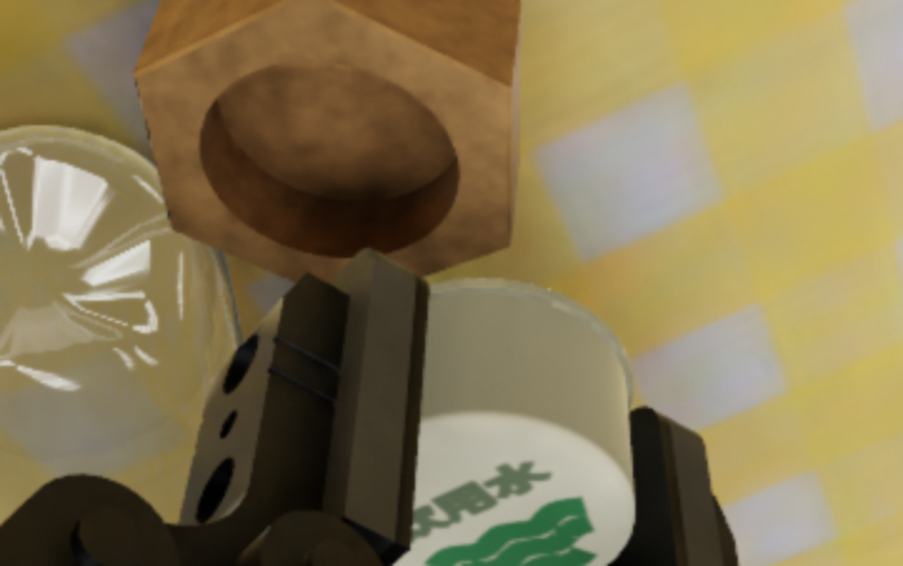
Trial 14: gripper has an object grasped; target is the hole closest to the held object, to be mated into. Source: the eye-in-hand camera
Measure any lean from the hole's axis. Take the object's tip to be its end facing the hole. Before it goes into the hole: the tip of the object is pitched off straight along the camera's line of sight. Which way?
Away from the lens

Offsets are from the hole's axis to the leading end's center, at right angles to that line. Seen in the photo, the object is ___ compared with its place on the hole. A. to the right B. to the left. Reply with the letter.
A

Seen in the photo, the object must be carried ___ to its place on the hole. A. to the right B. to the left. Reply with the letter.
B

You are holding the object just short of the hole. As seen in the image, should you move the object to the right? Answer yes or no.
No

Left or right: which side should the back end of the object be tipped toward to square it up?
Left

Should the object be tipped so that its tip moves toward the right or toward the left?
Its tip should move toward the right.
